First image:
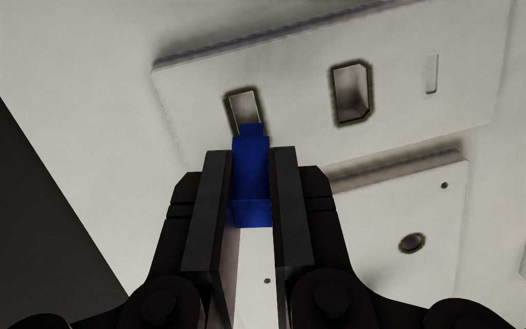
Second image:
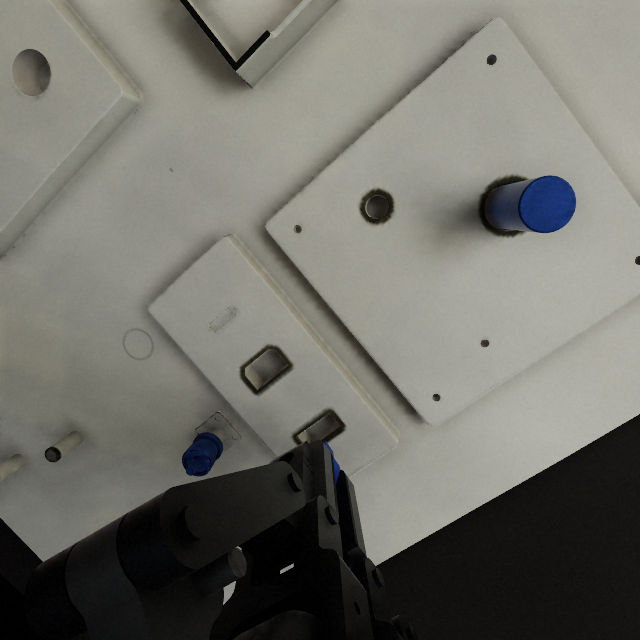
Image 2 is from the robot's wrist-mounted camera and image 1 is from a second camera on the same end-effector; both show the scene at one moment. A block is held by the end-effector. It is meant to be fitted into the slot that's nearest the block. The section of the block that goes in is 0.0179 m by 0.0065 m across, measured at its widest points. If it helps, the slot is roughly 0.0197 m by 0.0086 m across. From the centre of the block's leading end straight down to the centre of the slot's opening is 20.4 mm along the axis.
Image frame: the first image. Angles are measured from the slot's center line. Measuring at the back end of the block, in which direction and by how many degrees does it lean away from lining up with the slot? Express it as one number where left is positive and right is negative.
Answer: +9.0°
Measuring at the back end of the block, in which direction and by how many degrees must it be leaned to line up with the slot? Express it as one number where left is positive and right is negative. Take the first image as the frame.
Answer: -9.0°
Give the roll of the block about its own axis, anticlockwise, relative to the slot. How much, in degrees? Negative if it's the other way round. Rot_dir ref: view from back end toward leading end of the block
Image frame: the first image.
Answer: -7.5
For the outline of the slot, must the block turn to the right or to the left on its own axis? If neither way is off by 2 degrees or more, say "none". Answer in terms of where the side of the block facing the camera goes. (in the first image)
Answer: left
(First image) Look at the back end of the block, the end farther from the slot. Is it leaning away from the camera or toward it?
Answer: Away
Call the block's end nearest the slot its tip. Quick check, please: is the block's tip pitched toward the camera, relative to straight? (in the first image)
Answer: Yes
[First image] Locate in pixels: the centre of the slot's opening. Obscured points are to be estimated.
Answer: (247, 121)
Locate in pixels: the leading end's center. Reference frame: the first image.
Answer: (254, 148)
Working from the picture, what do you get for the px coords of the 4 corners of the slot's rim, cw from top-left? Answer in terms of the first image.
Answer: (228, 97), (253, 91), (265, 142), (242, 148)
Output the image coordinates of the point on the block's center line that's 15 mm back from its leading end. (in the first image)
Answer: (253, 182)
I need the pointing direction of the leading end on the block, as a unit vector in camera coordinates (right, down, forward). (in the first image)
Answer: [-0.01, -0.62, 0.79]
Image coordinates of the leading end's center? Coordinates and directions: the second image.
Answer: (310, 456)
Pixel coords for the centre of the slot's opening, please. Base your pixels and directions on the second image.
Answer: (318, 432)
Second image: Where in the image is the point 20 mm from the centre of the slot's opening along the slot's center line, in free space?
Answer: (310, 455)
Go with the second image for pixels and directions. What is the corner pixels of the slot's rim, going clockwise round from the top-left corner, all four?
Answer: (295, 436), (329, 412), (341, 427), (307, 450)
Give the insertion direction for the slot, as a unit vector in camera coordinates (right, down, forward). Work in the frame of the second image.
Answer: [0.15, -0.23, 0.96]
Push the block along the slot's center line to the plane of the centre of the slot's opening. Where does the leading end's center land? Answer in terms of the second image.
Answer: (318, 432)
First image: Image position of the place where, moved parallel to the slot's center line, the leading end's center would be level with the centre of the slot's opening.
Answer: (247, 120)
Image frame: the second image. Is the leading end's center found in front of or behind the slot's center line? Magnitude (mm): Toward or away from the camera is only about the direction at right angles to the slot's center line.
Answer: 0.2 mm behind
